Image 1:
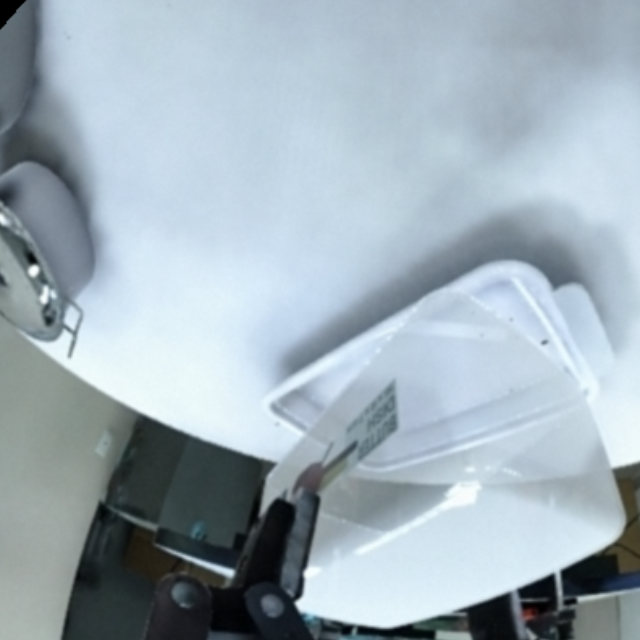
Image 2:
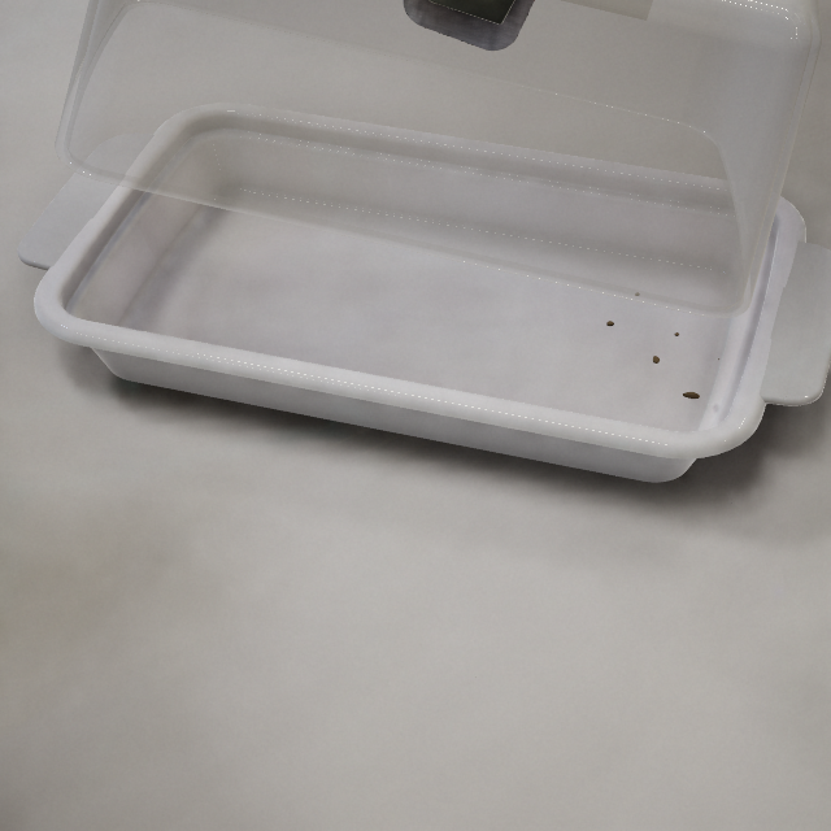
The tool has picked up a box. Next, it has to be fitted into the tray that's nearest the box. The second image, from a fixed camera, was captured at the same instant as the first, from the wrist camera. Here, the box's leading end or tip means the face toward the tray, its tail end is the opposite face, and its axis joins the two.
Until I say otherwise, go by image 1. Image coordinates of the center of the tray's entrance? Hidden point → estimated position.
[420, 407]
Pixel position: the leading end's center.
[408, 453]
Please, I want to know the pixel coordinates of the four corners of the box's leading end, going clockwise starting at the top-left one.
[448, 268], [597, 396], [388, 537], [258, 485]
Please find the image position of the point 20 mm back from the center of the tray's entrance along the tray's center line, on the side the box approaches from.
[418, 444]
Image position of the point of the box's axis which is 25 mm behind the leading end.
[409, 501]
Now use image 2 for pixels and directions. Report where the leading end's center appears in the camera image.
[416, 149]
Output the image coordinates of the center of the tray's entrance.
[429, 252]
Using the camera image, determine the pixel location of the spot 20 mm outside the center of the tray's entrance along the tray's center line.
[430, 176]
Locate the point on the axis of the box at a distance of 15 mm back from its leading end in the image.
[432, 87]
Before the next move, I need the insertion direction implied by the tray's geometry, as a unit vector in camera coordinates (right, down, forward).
[0.00, 0.77, 0.64]
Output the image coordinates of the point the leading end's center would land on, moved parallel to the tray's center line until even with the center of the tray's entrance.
[416, 244]
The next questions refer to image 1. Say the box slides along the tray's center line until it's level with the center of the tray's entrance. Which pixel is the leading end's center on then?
[411, 407]
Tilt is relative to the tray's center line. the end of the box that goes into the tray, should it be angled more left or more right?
right
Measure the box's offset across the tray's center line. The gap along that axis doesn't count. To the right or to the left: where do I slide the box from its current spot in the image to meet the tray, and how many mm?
To the right, 4.4 mm
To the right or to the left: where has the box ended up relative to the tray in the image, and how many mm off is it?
To the left, 4.4 mm
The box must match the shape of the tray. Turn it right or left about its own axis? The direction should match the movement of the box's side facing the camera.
Right
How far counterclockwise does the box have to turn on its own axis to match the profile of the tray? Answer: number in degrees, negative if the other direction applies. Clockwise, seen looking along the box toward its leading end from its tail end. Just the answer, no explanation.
-13
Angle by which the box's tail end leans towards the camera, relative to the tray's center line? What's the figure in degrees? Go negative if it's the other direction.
13
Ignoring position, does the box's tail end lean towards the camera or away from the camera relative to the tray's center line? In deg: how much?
13° towards
